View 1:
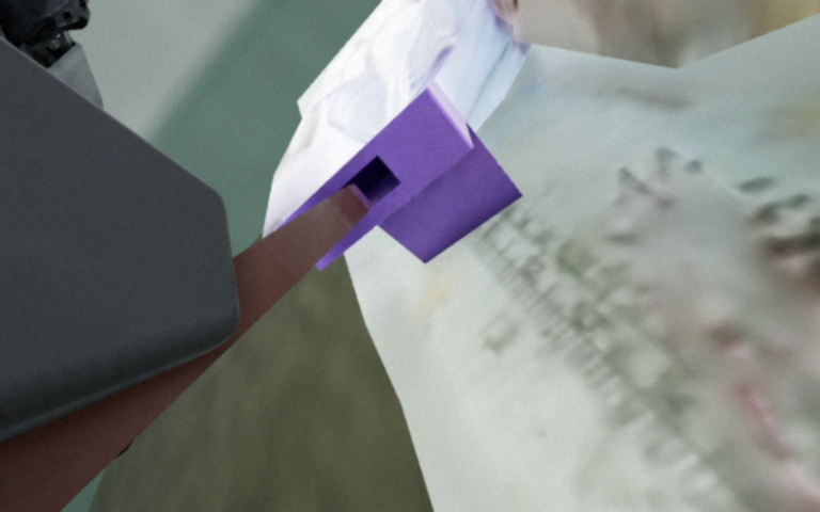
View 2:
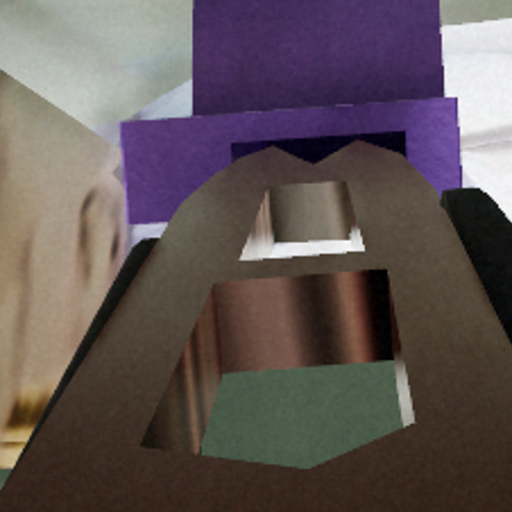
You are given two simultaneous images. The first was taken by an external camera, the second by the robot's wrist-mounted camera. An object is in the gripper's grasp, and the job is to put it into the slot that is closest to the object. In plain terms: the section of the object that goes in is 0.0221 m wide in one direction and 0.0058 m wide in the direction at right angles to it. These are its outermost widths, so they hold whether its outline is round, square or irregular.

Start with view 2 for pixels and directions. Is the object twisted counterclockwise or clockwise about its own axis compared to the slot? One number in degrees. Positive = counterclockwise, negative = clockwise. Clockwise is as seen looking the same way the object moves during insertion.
0
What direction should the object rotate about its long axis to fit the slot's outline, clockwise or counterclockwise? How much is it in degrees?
0 degrees
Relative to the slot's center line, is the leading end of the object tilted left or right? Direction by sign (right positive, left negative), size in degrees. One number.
-5
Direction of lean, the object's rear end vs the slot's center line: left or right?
Right
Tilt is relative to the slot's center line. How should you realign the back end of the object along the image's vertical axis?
Tilt it up
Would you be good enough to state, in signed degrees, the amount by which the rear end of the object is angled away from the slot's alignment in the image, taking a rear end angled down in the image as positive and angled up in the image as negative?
+6°
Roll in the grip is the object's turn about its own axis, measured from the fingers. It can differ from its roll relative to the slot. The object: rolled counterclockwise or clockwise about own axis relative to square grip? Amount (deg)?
Counterclockwise, 1 degree
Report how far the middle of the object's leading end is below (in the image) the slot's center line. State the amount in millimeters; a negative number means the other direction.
0
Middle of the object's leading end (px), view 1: (346, 209)
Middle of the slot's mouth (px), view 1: (350, 203)
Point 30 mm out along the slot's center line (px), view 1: (302, 269)
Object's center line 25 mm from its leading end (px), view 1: (284, 260)
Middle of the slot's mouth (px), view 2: (318, 164)
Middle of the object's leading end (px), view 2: (315, 164)
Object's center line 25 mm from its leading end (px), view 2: (313, 198)
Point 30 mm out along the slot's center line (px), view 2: (289, 175)
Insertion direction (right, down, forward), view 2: [0.18, -0.06, 0.98]
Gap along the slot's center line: 4 mm
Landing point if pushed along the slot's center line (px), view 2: (318, 163)
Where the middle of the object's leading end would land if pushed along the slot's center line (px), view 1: (350, 203)
